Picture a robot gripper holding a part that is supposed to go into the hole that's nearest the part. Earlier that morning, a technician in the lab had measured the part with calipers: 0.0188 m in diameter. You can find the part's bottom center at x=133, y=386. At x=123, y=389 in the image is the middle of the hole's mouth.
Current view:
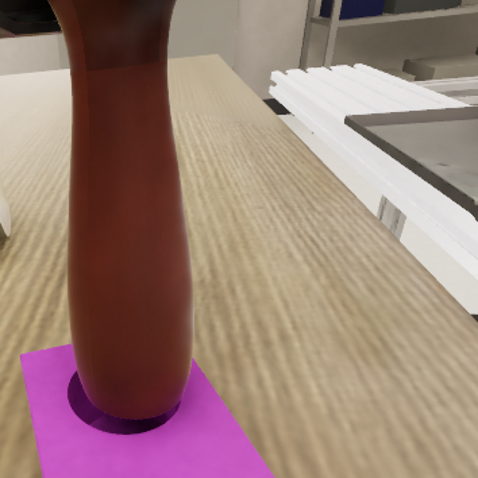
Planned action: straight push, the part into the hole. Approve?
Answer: No. Swing the part's back end 5° toward the viewer, pivoting on its bottom. Shift the part 2 mm to the left and 1 mm away from the viewer. Then push it straight in.
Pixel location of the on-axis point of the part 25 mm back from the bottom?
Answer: x=126, y=248
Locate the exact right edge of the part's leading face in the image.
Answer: x=185, y=385
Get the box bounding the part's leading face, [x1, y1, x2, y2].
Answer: [83, 356, 186, 422]
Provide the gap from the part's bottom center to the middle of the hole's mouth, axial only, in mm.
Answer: 2
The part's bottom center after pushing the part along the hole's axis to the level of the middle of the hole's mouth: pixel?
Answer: x=134, y=395
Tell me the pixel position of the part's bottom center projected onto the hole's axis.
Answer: x=123, y=380
